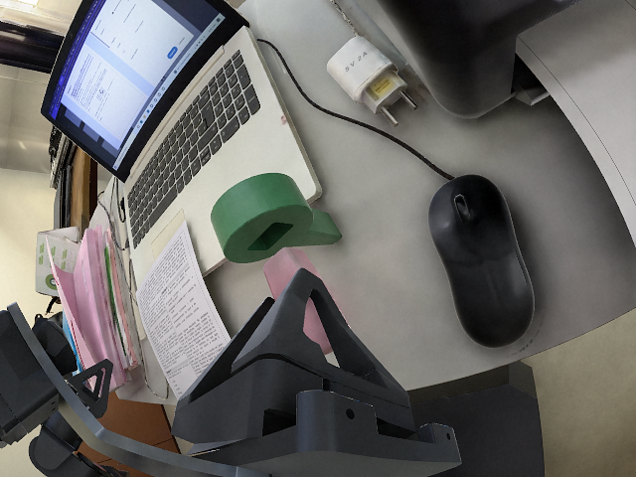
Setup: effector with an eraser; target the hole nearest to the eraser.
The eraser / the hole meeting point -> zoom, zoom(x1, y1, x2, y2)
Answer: zoom(200, 160, 410, 370)
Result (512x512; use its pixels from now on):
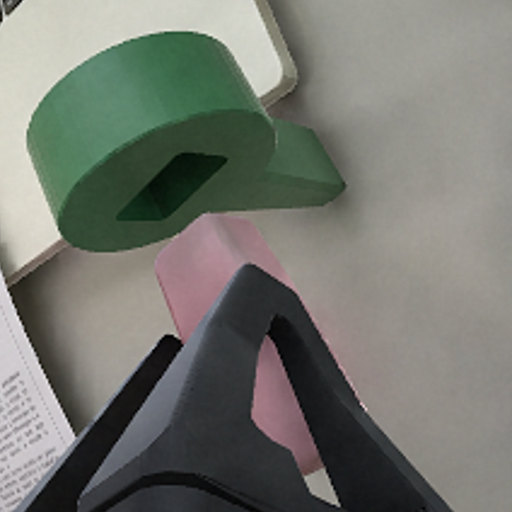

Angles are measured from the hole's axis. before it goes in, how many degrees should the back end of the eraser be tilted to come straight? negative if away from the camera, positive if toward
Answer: -5°

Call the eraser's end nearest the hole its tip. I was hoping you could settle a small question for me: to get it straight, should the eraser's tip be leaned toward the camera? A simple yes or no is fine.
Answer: Yes

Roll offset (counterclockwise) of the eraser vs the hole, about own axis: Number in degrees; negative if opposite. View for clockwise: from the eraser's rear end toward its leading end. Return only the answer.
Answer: -3

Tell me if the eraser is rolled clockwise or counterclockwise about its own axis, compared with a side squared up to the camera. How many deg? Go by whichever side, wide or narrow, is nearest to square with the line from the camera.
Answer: Counterclockwise, 33 deg

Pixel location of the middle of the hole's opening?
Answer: (171, 188)

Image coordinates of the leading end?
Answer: (197, 235)

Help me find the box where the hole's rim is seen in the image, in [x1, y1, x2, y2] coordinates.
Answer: [111, 151, 232, 221]

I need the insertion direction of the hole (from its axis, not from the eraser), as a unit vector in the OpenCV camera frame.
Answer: [-0.46, -0.81, 0.35]

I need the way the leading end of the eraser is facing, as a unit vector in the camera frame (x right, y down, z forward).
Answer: [-0.46, -0.78, 0.42]

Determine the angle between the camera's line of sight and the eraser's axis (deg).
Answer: 64 deg

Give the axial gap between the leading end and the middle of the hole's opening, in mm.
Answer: 14 mm

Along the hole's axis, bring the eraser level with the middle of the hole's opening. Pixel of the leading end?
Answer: (173, 187)

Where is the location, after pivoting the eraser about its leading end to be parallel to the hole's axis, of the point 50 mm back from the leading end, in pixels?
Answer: (296, 426)
